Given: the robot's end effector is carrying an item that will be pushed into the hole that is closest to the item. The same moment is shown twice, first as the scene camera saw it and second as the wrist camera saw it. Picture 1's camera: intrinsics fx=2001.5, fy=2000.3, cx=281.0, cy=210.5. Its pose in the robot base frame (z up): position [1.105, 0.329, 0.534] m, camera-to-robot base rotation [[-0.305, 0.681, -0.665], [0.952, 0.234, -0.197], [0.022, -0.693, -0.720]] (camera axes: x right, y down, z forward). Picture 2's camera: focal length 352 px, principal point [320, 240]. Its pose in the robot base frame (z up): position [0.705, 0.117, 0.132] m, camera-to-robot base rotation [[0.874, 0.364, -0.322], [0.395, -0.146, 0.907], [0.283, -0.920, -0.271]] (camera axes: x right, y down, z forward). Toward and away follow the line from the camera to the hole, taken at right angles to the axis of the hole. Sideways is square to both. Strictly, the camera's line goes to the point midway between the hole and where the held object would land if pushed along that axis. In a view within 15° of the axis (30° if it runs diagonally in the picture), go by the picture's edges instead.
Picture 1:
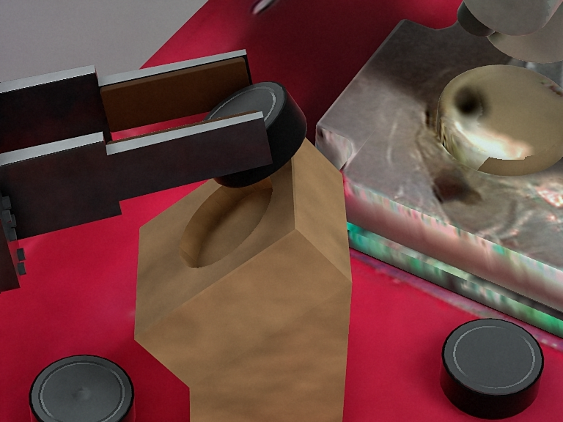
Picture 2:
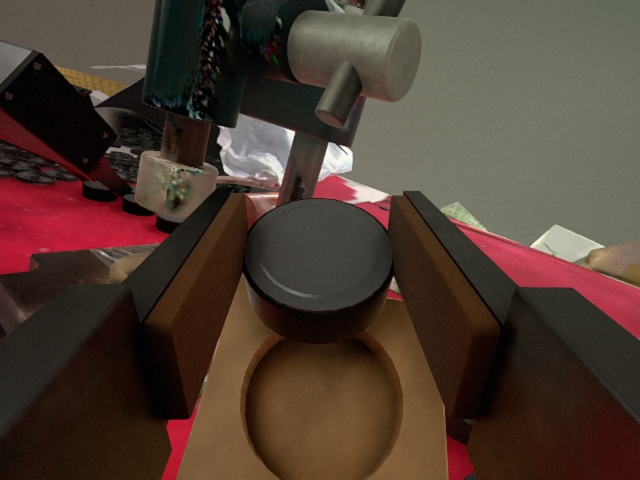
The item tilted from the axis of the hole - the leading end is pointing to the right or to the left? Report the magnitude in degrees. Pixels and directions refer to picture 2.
2° right

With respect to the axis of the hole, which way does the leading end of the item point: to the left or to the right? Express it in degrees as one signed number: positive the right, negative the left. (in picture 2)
+2

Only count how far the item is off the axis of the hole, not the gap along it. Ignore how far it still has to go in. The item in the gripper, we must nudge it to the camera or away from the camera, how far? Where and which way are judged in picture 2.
To the camera, 23.6 mm.

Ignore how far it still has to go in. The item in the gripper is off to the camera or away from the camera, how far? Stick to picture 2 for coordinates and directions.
Away from the camera, 23.6 mm.

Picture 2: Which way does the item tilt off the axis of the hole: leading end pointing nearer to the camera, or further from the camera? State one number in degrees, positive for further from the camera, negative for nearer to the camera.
-8

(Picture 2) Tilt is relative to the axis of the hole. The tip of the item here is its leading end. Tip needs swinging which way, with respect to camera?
Away from the camera.

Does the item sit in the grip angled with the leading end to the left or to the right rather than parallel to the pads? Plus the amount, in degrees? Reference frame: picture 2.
0°
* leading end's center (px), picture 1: [261, 150]
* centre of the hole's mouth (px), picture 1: [225, 219]
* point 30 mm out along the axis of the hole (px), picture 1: [162, 159]
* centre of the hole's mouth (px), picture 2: [322, 393]
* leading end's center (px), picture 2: [317, 283]
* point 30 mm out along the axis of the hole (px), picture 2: [329, 356]
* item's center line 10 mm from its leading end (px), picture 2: [318, 258]
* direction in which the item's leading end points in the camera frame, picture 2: [-0.02, 0.68, 0.74]
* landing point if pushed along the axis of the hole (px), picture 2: [316, 300]
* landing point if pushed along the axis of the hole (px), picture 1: [282, 171]

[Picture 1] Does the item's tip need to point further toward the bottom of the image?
No
